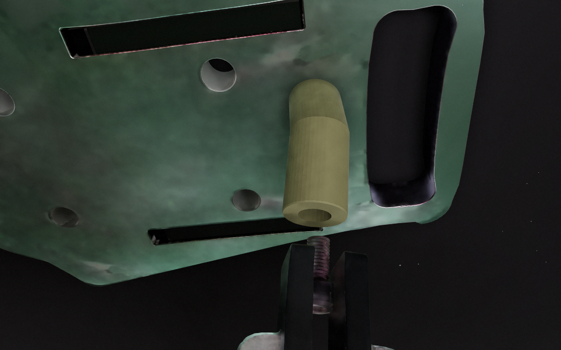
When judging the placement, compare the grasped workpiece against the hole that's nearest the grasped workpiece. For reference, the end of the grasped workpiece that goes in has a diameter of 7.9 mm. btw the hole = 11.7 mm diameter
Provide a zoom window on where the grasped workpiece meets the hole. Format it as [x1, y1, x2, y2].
[210, 170, 390, 350]
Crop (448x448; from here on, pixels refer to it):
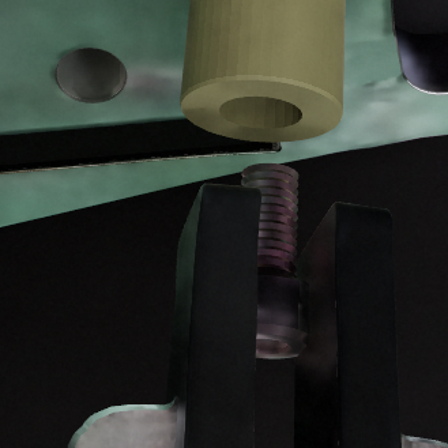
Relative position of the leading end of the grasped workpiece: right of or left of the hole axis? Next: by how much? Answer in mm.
Right, 1.8 mm
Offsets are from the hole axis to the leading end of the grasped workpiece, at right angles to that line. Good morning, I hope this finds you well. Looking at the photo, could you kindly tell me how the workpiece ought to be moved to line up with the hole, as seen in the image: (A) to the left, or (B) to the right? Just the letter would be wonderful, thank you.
A
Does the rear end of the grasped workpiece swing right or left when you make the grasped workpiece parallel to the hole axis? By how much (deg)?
Left, 1 degree
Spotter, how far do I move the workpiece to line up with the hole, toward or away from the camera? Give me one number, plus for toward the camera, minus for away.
+1.1 mm
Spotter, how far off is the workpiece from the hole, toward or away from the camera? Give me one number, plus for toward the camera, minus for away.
-1.1 mm
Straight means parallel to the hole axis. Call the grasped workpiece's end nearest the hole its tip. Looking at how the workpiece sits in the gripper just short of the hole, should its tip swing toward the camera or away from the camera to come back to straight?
Its tip should swing 5° toward the camera.
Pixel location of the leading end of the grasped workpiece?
x=270, y=175
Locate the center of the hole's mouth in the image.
x=260, y=113
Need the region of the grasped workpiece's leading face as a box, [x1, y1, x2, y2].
[241, 162, 298, 186]
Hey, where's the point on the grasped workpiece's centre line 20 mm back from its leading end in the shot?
x=264, y=318
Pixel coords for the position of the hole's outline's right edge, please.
x=302, y=115
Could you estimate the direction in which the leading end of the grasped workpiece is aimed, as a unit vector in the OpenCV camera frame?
[0.08, -0.84, 0.54]
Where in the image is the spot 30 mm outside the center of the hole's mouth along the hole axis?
x=247, y=329
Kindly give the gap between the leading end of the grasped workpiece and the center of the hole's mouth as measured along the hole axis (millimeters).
8.7 mm
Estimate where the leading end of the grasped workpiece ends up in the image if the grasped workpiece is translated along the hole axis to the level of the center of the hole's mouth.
x=273, y=116
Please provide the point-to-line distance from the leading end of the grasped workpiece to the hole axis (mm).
2.1 mm
